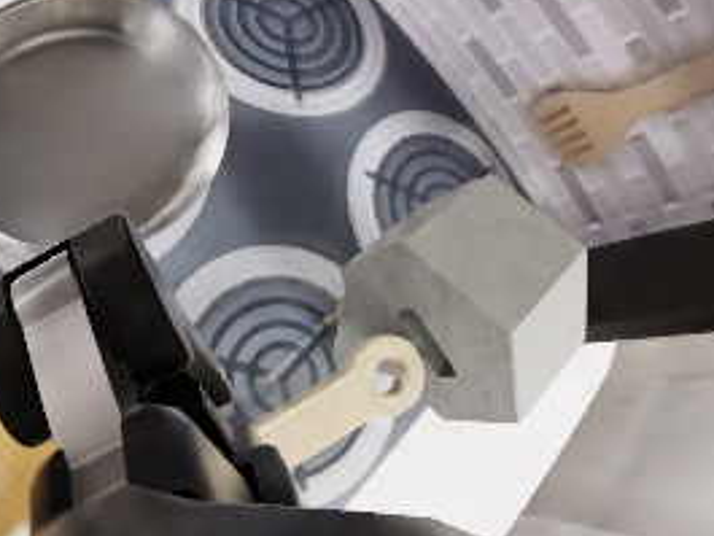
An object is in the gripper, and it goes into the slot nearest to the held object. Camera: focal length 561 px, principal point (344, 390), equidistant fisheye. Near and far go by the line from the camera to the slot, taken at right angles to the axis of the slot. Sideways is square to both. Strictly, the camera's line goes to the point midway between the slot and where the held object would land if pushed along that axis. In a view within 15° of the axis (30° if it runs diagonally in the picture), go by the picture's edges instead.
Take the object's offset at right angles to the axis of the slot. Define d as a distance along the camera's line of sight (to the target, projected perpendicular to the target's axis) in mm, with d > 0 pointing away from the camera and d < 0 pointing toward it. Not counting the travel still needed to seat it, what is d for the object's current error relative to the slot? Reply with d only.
9.6

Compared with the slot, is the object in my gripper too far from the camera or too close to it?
It's too far from the camera.

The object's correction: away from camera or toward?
Toward the camera.

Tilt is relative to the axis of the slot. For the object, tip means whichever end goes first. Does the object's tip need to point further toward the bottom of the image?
No

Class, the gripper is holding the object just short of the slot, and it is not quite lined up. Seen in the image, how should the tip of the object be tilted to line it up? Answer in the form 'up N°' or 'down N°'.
up 12°

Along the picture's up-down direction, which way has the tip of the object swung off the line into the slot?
Downward
